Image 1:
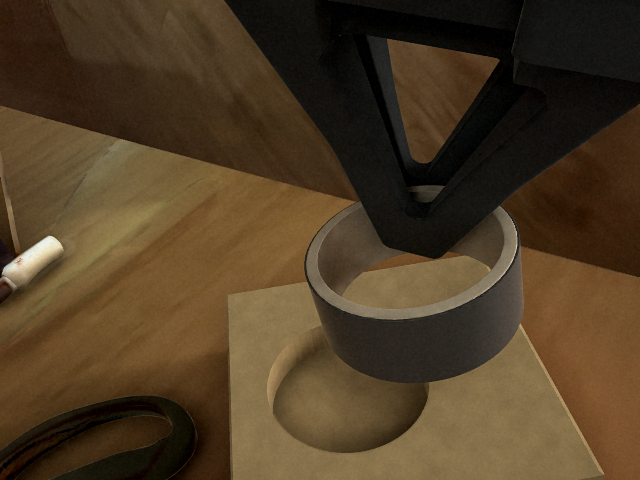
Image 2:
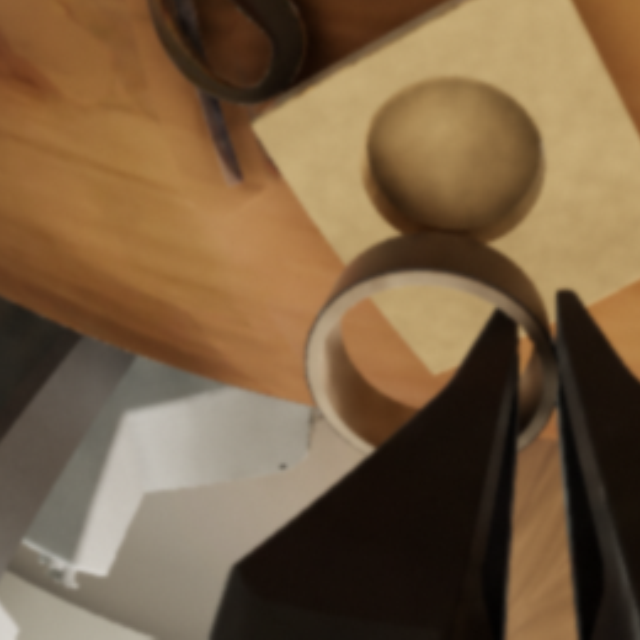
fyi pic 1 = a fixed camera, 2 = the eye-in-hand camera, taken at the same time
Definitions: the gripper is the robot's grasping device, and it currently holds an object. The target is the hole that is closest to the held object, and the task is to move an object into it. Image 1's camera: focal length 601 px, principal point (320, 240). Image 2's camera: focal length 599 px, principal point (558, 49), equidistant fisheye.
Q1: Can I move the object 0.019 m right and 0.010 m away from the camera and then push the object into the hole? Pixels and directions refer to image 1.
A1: No. That move goes the wrong way. Tilt the object's back end 8.4 deg right, pivoting on its leading end. Shift the object 0.019 m left and 0.010 m away from the camera. Then push it straight in.
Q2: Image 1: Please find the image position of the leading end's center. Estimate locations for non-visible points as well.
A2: (419, 305)
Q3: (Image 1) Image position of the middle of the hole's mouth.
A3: (347, 380)
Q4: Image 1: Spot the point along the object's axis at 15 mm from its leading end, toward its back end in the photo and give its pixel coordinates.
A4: (409, 254)
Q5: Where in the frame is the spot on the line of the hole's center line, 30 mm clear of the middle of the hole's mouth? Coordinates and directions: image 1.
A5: (339, 303)
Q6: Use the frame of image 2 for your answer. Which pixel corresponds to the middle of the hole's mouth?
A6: (452, 167)
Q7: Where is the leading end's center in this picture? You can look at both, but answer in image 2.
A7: (436, 334)
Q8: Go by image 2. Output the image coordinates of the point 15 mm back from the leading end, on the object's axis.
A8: (431, 375)
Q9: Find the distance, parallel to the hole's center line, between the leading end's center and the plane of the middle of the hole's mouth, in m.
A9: 0.038 m
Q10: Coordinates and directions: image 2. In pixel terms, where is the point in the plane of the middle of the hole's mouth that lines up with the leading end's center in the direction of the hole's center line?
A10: (442, 243)
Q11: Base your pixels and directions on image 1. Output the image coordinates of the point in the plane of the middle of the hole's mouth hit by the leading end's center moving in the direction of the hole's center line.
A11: (418, 407)
